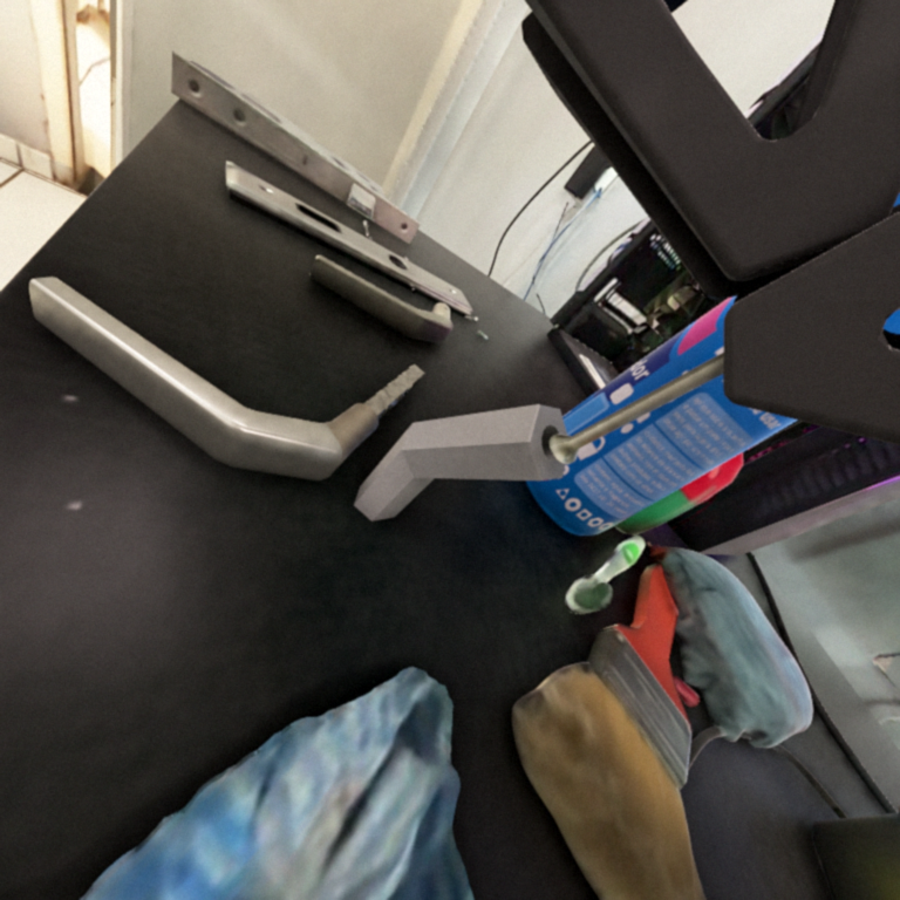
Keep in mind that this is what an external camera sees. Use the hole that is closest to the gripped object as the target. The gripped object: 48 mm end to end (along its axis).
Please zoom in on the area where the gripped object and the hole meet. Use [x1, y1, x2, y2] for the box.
[510, 350, 720, 560]
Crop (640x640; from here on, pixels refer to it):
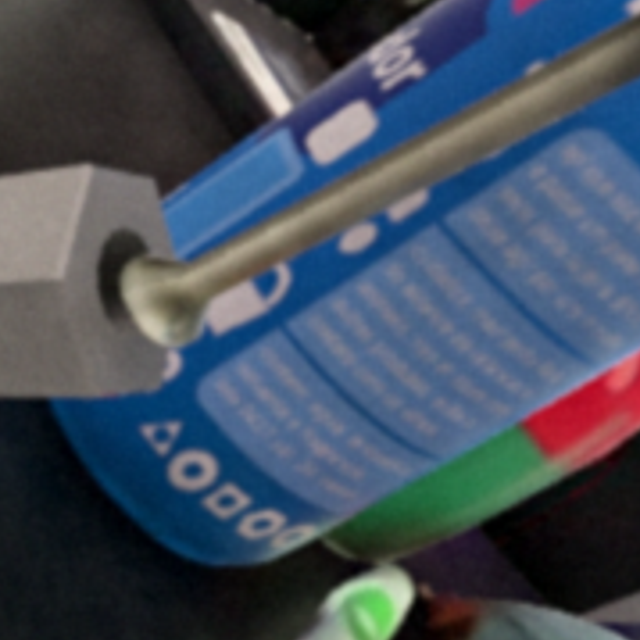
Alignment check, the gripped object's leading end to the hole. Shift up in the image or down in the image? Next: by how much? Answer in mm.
up, 1.8 mm
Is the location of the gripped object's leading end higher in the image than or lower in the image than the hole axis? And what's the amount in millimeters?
lower, 1.8 mm
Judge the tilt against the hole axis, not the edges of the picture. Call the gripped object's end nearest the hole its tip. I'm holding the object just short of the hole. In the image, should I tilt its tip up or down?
Up
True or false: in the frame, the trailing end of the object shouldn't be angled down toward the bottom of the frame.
False
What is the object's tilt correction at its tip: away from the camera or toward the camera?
The tip needs 2° toward the camera.
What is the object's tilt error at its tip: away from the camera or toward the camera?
The tip is off by 2° away from the camera.
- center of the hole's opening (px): (128, 281)
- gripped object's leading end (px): (153, 305)
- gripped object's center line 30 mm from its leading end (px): (617, 62)
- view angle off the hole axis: 63°
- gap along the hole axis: 2.4 mm
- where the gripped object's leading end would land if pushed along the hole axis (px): (123, 307)
